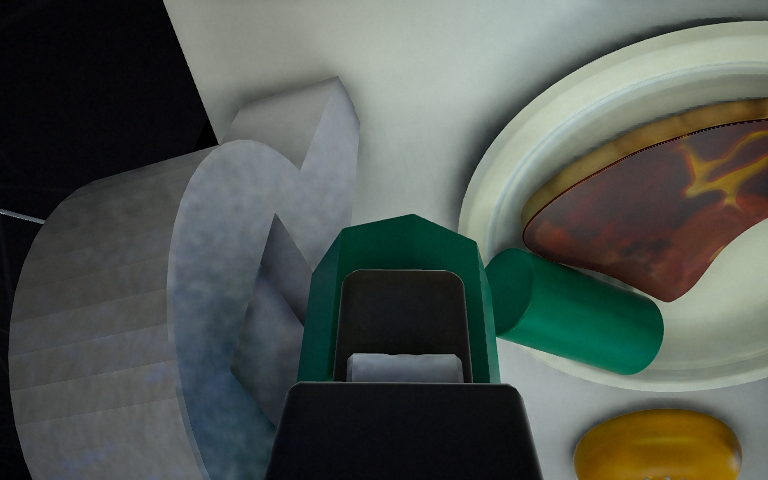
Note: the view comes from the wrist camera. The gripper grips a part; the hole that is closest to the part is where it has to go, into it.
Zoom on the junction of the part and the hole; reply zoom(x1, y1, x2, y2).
zoom(80, 50, 510, 480)
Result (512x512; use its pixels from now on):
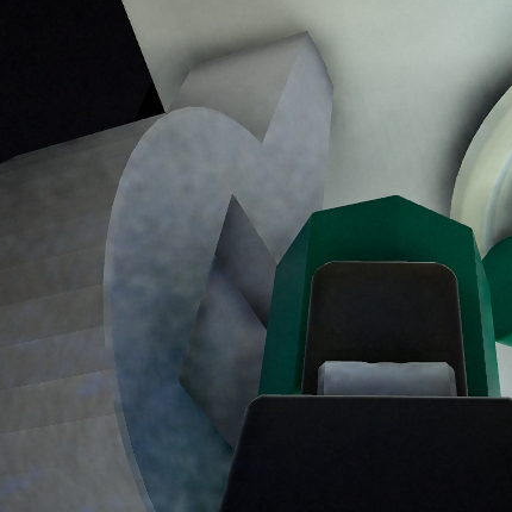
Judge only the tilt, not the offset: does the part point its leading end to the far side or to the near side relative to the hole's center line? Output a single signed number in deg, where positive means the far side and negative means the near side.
-6.0
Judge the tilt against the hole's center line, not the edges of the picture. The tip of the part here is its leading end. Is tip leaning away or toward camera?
toward
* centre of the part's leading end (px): (279, 374)
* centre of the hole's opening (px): (259, 351)
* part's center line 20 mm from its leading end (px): (388, 355)
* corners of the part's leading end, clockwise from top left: (273, 259), (305, 324), (287, 503), (246, 438)
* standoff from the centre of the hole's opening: 3.1 mm
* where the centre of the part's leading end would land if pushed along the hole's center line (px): (264, 377)
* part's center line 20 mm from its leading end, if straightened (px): (384, 355)
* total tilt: 6.0 degrees
